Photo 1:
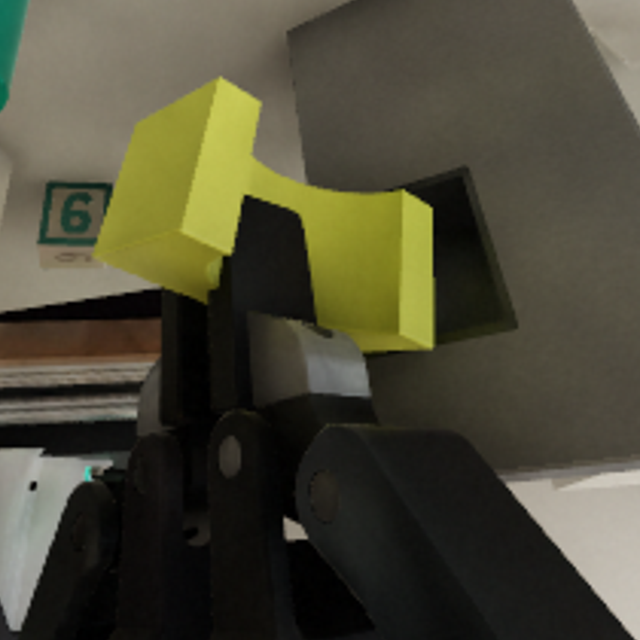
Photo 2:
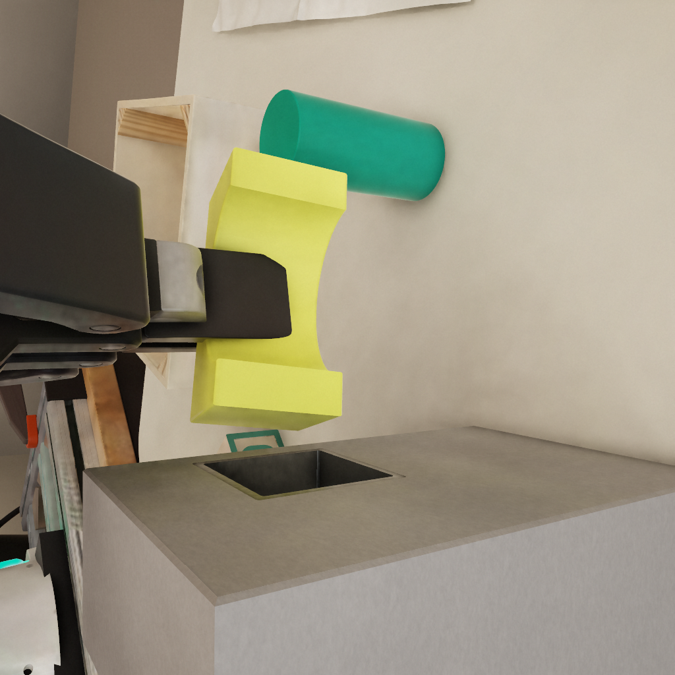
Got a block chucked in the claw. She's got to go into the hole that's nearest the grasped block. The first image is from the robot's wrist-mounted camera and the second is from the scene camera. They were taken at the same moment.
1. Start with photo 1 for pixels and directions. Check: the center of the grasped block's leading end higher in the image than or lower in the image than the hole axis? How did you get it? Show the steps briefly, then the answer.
Leading end at (378, 281), hole at (414, 260)
Gap along the axis ≈ 11.4 mm
Pushed straight in, it lands at (399, 292)
Its miss has a component of 35.4 px toward the bottom of the picture
Scale that way ≈ 4.39 px/mm
Offset = 35.4 / 4.39 = 8.1 mm
=> Lower
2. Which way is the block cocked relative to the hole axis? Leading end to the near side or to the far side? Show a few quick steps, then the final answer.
Leading end at (378, 281)
50 mm back along its center line: (200, 190)
If it were straight, that would be at (249, 213)
The difference has a component of 62.8 px to the far side
At about 4.24 px/mm, that's 62.8 / 4.24 = 14.8 mm
Its back end leans asin(14.8 / 50) = 17° that way, so its leading end points to the near side
=> Near side
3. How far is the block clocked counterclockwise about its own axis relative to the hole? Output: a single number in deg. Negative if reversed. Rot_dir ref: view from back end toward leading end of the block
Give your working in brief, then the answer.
Across its leading end, its midline runs from (374, 352) to (381, 218)
Matched to the hole, that would run from (385, 350) to (372, 221)
So it's rolled about 11° clockwise
=> -11
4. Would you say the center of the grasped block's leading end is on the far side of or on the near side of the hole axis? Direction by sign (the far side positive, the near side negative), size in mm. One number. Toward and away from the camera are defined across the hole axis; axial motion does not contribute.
0.0
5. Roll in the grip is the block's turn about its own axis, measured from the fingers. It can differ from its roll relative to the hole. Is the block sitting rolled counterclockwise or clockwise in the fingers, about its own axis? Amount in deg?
11° clockwise
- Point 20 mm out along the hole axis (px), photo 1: (377, 236)
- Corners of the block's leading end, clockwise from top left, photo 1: (336, 228), (432, 206), (433, 349), (324, 354)
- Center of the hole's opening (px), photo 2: (295, 469)
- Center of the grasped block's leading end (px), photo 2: (262, 419)
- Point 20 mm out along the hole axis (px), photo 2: (296, 383)
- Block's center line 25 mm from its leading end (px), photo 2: (267, 317)
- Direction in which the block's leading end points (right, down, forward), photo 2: [-0.02, 0.96, -0.27]
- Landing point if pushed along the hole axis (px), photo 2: (261, 468)
